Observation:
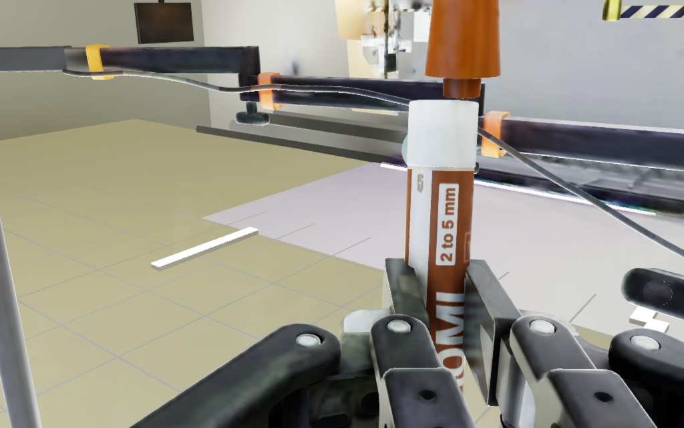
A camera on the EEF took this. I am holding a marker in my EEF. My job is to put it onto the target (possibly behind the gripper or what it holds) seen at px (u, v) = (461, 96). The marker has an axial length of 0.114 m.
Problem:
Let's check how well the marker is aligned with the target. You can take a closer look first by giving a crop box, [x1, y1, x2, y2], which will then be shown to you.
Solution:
[380, 80, 550, 250]
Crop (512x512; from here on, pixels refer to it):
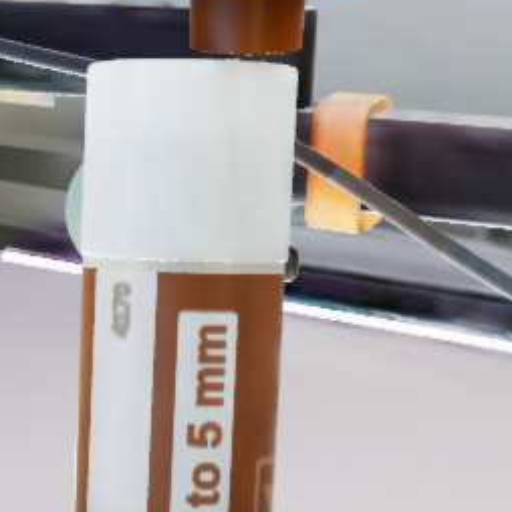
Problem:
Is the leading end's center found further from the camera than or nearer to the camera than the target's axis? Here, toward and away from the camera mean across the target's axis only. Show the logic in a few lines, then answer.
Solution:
Leading end at (192, 66), target at (245, 47)
Gap along the axis ≈ 2.1 mm
Pushed straight on, it lands at (192, 41)
Its miss has a component of 5.5 px further from the camera
Scale that way ≈ 1.54 px/mm
Offset = 5.5 / 1.54 = 3.6 mm
Answer: Further
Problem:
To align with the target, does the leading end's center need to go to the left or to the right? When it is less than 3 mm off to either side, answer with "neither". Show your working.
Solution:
Leading end at (192, 66), target at (245, 47)
Gap along the axis ≈ 2.1 mm
Pushed straight on, it lands at (192, 41)
Its miss has a component of 52.9 px to the left
Scale that way ≈ 12.0 px/mm
Offset = 52.9 / 12.0 = 4.4 mm
Answer: Right
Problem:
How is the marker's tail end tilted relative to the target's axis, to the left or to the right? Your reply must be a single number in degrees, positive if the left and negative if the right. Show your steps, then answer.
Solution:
Leading end at (192, 66)
30 mm back along its center line: (176, 412)
If it were straight, that would be at (180, 398)
The difference has a component of 2.7 px to the left
At about 11.33 px/mm, that's 2.7 / 11.33 = 0.2 mm
Its tail end leans asin(0.2 / 30) = 0° that way
Answer: 0
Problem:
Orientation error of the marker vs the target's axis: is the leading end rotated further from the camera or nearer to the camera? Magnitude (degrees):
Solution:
12° further
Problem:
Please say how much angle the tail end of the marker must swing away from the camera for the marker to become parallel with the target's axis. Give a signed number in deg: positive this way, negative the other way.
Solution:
12
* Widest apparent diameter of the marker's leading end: 210 px
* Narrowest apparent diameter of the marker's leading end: 16 px
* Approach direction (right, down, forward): [-0.02, -0.95, -0.31]
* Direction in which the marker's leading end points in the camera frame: [0.03, -0.99, -0.11]
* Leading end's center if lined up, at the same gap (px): (244, 72)
